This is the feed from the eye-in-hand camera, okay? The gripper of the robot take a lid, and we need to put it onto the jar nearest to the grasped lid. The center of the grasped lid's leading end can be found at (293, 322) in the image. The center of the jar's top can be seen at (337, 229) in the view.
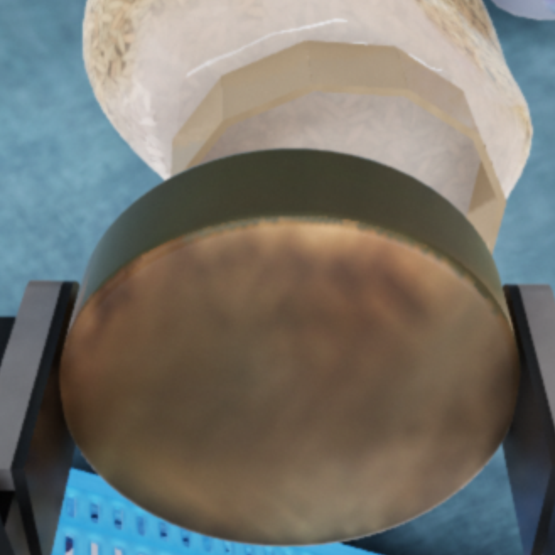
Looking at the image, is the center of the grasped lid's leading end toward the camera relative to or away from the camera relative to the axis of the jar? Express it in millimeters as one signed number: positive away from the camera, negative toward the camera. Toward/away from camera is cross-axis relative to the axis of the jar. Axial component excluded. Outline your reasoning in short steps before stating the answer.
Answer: Leading end at (293, 322), jar at (337, 229)
Gap along the axis ≈ 20.7 mm
Pushed straight on, it lands at (285, 239)
Its miss has a component of 2.8 px away from the camera
Scale that way ≈ 4.52 px/mm
Offset = 2.8 / 4.52 = 0.6 mm
=> 0.6

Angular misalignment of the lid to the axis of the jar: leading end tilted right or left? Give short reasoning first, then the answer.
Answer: Leading end at (293, 322)
10 mm back along its center line: (293, 367)
If it were straight, that would be at (298, 369)
The difference has a component of 4.3 px left
At about 6.76 px/mm, that's 4.3 / 6.76 = 0.6 mm
Its back end leans asin(0.6 / 10) = 3° that way, so its leading end points right
=> right

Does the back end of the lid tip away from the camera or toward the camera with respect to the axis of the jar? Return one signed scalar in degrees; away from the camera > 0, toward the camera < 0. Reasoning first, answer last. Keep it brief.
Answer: Leading end at (293, 322)
10 mm back along its center line: (293, 367)
If it were straight, that would be at (298, 369)
The difference has a component of 2.1 px toward the camera
At about 4.73 px/mm, that's 2.1 / 4.73 = 0.4 mm
Its back end leans asin(0.4 / 10) = 2° that way, so its leading end points away from the camera
=> -2

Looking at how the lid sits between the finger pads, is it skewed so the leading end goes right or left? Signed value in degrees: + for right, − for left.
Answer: 0

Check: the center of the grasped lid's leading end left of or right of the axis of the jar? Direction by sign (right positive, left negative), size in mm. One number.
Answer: -9.1

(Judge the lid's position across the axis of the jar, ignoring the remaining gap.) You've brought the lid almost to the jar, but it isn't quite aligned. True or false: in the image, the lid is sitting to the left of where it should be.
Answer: True

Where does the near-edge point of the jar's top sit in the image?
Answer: (321, 84)

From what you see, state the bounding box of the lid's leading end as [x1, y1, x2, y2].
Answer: [79, 144, 502, 464]

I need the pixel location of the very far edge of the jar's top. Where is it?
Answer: (350, 349)

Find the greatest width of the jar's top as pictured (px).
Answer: 340 px

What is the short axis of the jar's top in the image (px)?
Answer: 264 px

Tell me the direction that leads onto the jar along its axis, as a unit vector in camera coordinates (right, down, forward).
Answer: [-0.12, -0.59, 0.80]

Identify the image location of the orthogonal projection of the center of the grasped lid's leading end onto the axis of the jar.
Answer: (350, 312)

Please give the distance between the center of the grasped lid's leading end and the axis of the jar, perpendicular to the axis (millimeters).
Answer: 9.1 mm
